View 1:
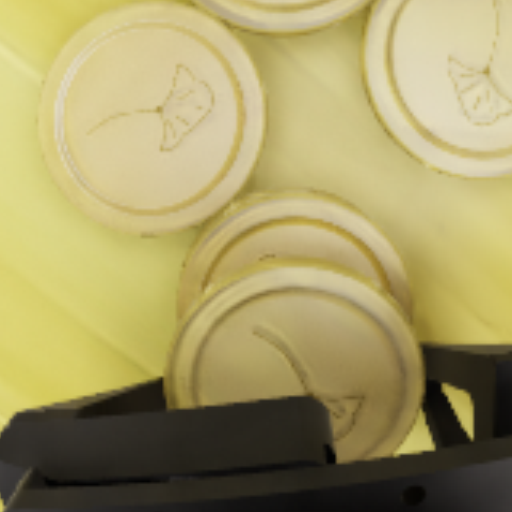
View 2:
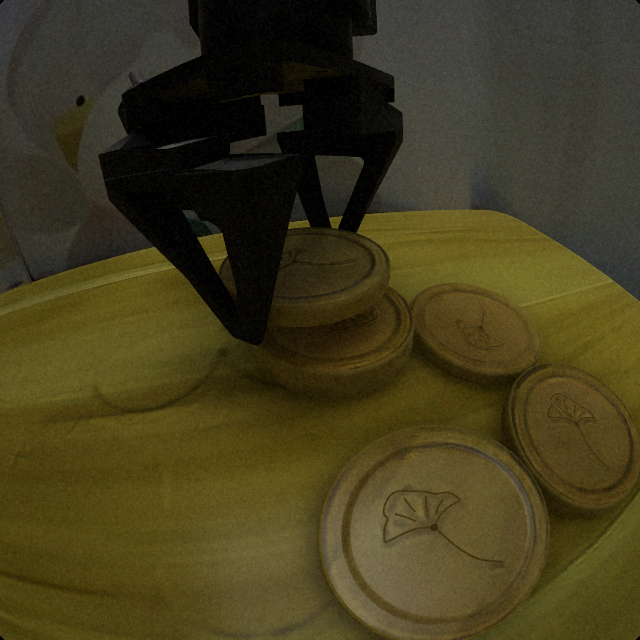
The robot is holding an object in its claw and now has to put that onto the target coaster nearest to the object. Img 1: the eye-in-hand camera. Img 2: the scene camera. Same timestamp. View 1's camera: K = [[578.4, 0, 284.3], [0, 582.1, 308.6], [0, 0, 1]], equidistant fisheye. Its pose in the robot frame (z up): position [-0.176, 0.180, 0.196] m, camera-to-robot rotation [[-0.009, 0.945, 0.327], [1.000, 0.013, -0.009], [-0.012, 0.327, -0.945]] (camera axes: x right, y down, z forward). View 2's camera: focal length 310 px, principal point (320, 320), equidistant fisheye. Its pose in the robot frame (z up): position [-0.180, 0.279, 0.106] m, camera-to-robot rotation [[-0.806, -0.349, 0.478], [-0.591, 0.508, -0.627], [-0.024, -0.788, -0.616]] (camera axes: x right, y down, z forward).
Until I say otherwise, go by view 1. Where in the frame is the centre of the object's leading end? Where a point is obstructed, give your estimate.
(294, 378)
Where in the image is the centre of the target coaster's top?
(295, 315)
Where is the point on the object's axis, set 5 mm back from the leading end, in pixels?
(294, 386)
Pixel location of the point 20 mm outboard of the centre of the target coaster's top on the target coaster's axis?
(295, 339)
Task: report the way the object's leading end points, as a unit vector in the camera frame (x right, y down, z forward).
[0.00, -0.34, 0.94]
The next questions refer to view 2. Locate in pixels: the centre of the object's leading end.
(304, 274)
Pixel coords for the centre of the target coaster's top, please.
(331, 310)
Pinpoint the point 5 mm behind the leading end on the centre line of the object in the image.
(304, 265)
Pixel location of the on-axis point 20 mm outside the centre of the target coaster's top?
(331, 274)
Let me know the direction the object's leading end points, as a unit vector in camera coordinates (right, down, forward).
[0.04, 0.78, 0.62]
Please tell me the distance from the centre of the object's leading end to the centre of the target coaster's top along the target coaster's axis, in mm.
14.7
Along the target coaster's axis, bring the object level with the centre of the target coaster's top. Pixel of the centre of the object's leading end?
(306, 300)
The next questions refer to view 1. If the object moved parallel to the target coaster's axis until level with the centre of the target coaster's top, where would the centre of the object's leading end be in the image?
(294, 359)
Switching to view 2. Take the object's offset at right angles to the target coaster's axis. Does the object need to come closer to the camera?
Yes.
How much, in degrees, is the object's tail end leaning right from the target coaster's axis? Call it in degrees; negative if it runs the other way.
-0.9
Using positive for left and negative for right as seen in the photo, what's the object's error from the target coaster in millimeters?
+12.2 mm
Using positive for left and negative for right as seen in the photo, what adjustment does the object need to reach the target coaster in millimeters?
-12.2 mm
